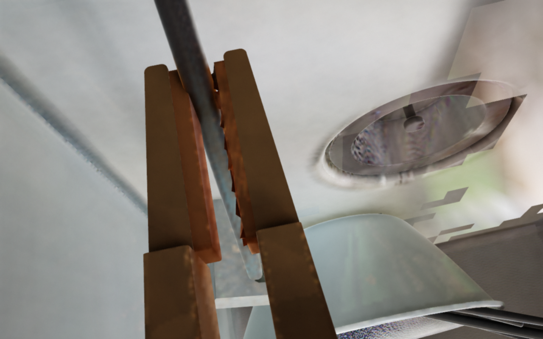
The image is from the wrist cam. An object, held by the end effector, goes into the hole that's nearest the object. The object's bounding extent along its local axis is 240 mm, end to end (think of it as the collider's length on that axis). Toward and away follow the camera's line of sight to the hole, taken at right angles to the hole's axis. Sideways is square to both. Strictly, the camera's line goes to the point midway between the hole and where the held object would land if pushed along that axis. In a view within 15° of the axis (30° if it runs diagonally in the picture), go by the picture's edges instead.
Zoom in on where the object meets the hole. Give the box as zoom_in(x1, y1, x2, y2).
zoom_in(210, 239, 310, 339)
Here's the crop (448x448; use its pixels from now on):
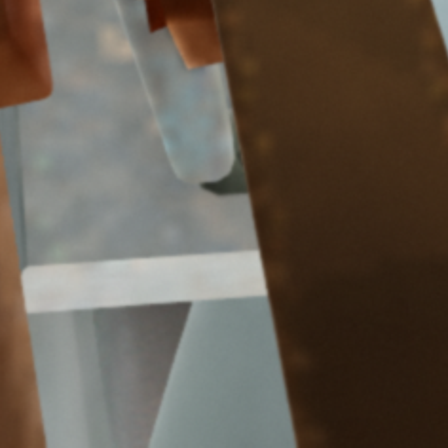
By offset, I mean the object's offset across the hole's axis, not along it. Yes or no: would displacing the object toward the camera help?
No
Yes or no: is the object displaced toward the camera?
Yes
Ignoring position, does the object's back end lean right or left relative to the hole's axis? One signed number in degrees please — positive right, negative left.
-8
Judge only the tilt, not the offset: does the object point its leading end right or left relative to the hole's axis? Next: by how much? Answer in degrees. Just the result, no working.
8 deg right
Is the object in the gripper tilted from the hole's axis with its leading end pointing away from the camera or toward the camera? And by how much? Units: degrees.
10 deg away
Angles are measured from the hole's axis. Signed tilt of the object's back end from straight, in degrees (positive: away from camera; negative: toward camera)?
-10°
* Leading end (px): (202, 149)
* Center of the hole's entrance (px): (231, 151)
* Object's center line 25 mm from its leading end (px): (188, 105)
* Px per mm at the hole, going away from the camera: 7.6
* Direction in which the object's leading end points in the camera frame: [0.03, 0.37, 0.93]
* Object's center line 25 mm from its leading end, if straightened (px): (235, 86)
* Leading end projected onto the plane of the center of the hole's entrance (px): (176, 197)
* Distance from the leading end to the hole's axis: 9.2 mm
